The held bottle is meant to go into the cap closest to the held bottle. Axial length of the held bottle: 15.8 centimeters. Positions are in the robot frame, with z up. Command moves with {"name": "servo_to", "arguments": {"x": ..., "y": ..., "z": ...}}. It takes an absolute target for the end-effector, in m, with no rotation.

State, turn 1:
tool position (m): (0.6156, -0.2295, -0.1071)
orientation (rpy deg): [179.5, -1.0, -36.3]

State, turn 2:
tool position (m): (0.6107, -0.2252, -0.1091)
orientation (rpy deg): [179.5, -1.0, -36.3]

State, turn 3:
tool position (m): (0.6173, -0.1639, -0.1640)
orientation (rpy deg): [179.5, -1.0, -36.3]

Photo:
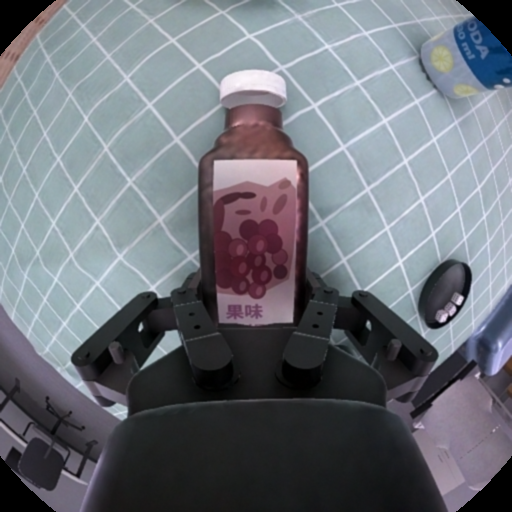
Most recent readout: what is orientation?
[179.5, -1.0, -36.3]
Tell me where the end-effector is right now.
(0.6173, -0.1639, -0.1640)
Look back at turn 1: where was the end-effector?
(0.6156, -0.2295, -0.1071)
